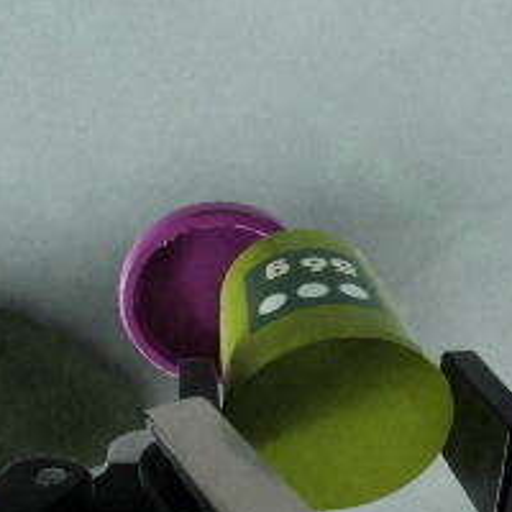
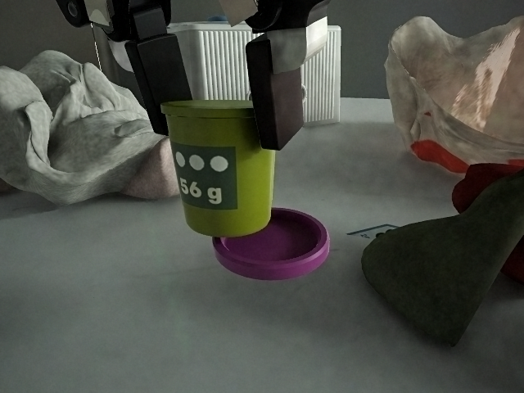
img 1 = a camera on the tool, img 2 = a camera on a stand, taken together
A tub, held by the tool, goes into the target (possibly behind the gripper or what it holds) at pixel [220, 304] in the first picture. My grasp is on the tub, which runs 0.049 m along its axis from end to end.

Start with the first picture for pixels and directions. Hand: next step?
Tilt the tub's rear end 5° closer to the camera, pivoting on its leading end. Move the tub 19 mm left and 2 mm farther from the camera. Then push it straight in.
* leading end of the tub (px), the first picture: (297, 292)
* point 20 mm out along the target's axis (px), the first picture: (223, 348)
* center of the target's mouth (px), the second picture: (270, 231)
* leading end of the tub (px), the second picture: (228, 219)
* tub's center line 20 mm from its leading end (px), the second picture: (227, 175)
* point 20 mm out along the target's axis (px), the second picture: (270, 189)
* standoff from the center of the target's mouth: 4 mm
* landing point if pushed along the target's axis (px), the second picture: (229, 226)
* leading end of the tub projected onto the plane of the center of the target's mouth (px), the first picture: (295, 285)

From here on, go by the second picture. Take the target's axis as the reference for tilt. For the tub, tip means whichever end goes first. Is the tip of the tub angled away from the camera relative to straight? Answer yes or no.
no

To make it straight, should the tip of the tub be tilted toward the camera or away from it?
The tip should be tilted 4° away from the camera.
